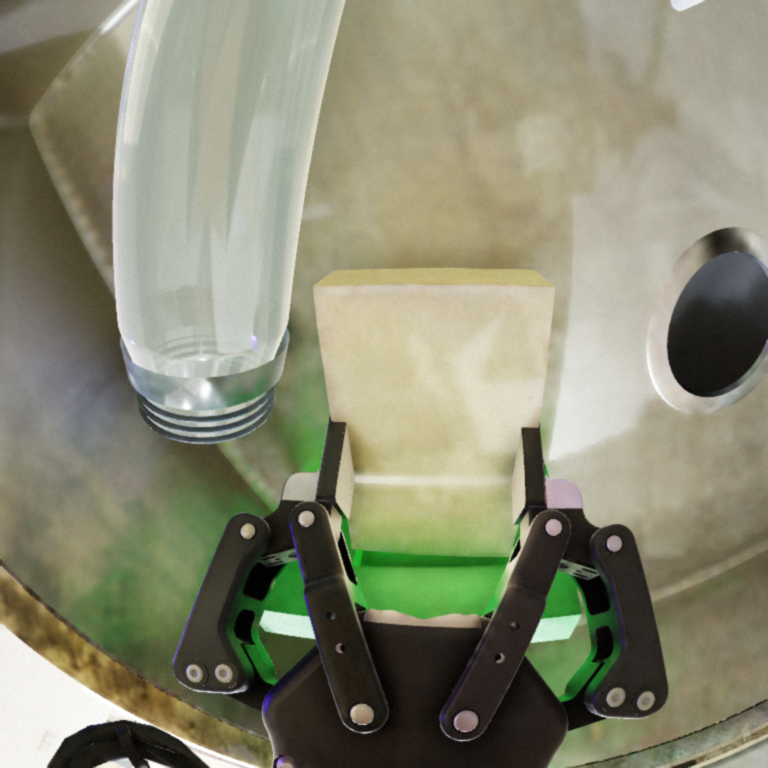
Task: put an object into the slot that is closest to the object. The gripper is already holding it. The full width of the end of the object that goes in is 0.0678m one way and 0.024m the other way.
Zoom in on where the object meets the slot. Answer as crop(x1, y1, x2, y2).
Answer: crop(260, 160, 700, 600)
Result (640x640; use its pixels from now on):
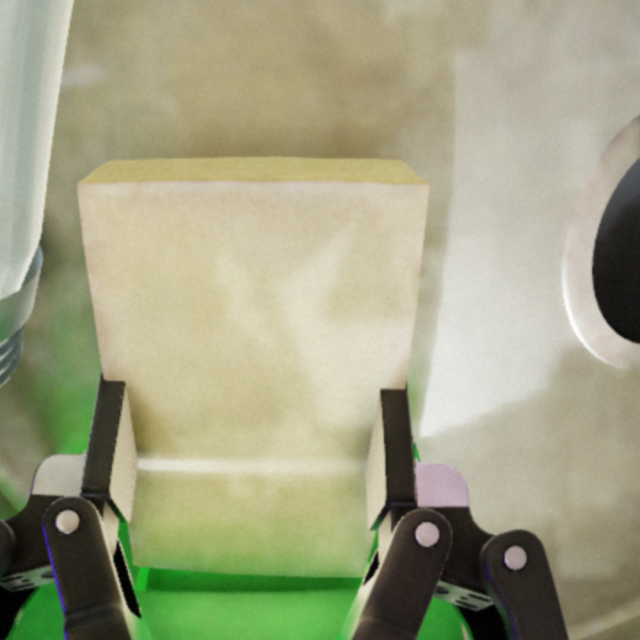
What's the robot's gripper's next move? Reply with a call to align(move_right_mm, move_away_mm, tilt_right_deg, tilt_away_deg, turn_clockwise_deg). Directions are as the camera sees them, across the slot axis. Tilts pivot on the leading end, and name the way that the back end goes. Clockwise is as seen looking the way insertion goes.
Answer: align(0.6, 0.2, -4, -3, -1)
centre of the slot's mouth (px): (253, 557)
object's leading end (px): (250, 546)
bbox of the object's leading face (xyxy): [133, 513, 364, 578]
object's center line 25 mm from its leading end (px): (252, 486)
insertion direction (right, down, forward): [0.13, 0.87, 0.48]
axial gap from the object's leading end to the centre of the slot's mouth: 5.7 mm
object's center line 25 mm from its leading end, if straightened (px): (245, 490)
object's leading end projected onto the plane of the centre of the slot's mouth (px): (251, 557)
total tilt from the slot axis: 5°
